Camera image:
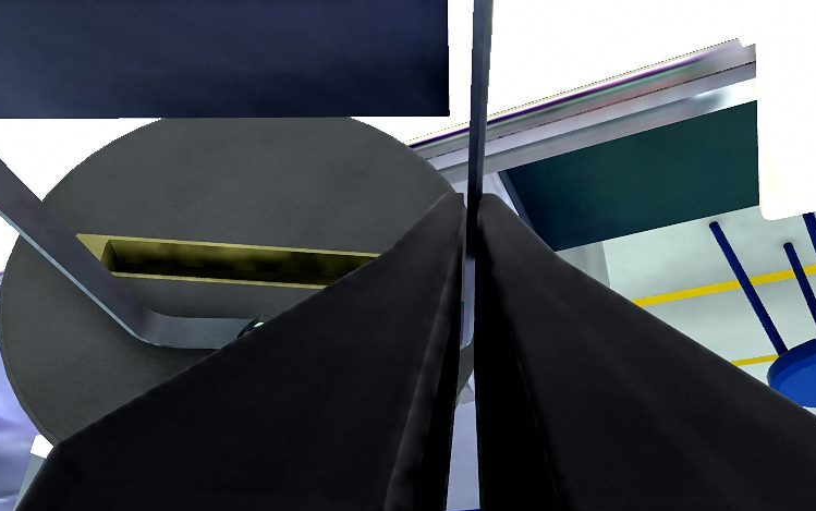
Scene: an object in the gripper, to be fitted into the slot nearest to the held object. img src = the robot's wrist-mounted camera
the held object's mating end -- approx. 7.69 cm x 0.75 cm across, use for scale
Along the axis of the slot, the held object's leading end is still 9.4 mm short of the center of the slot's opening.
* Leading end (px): [306, 337]
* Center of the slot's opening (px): [257, 264]
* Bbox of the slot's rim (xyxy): [97, 238, 406, 290]
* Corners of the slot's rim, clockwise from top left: [107, 238], [406, 258], [406, 290], [97, 271]
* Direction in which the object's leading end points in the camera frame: [0.07, 0.46, 0.88]
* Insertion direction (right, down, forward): [-0.10, 0.56, 0.82]
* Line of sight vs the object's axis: 24°
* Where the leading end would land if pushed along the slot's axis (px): [307, 355]
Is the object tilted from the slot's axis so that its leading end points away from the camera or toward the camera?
Away
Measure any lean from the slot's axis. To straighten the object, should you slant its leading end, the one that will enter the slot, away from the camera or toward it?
toward
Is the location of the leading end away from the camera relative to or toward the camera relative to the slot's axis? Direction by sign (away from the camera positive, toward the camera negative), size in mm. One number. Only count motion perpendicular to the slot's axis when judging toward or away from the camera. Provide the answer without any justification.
-28.0
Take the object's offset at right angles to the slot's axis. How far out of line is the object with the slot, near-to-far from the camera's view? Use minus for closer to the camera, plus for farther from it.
-28.0 mm
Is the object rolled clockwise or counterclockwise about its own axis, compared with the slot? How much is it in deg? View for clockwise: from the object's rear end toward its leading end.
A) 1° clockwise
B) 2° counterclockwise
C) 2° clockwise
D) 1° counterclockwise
C
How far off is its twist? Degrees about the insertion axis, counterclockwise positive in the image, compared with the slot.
-2
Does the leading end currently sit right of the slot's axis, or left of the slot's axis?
Right
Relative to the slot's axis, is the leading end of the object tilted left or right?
Right
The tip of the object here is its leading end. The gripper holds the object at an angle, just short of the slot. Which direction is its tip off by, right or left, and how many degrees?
Right, 11 degrees
